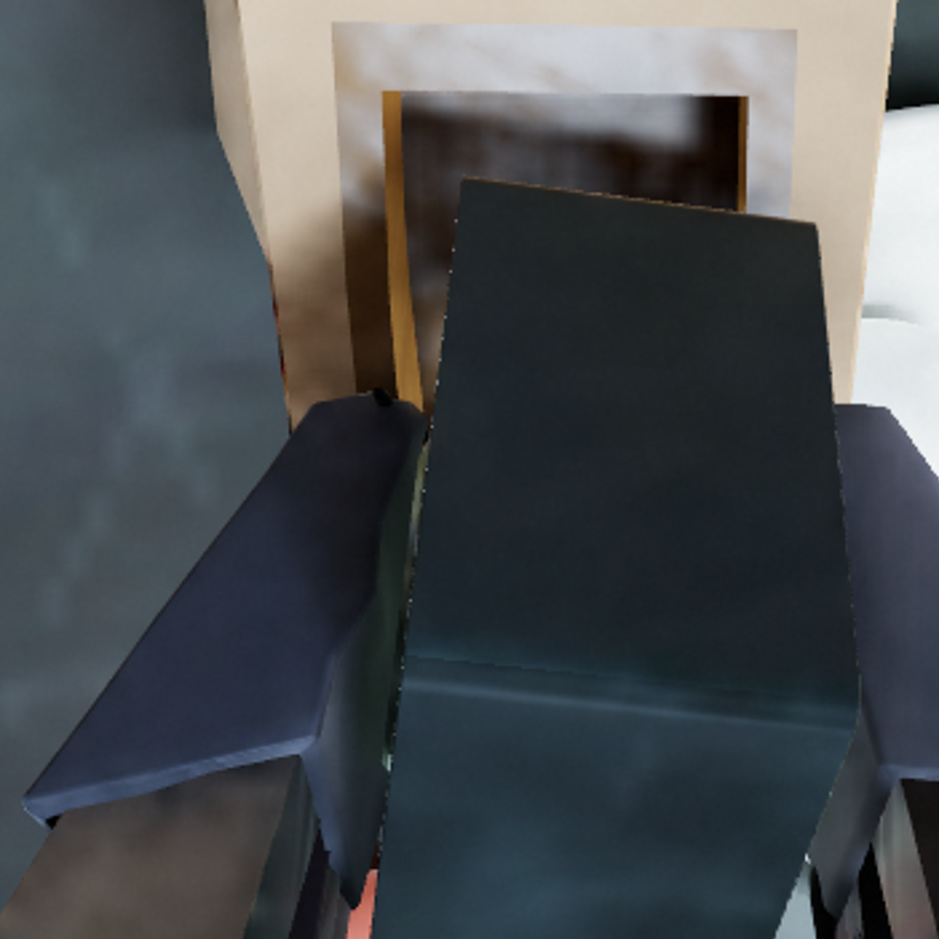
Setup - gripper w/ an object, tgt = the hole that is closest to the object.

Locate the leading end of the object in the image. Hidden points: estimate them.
(596, 407)

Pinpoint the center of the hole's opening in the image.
(567, 341)

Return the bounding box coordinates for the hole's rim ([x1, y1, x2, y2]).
[373, 89, 756, 549]

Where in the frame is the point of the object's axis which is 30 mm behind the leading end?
(583, 796)

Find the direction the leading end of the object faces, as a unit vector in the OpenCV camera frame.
[0.01, -0.69, 0.73]

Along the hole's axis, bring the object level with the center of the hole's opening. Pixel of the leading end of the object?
(597, 360)

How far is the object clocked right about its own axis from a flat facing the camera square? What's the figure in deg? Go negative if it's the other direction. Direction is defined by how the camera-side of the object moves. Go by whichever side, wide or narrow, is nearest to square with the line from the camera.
7

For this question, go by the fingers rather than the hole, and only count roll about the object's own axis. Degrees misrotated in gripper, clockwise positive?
+7°

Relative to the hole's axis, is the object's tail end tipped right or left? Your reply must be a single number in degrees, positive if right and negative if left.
0

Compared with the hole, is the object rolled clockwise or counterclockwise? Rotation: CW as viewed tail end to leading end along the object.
Clockwise

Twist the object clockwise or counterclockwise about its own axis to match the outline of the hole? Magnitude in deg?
Counterclockwise, 8°

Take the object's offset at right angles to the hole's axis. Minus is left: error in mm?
2.1 mm

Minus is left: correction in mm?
-2.1 mm

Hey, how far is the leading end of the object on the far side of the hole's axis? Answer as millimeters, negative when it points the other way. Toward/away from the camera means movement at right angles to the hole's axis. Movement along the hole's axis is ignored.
1.5

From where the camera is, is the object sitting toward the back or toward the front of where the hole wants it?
back

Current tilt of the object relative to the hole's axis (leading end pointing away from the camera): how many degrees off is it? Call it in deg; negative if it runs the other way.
-4

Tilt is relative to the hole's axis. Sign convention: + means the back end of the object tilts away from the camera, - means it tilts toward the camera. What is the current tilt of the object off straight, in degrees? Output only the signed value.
+4
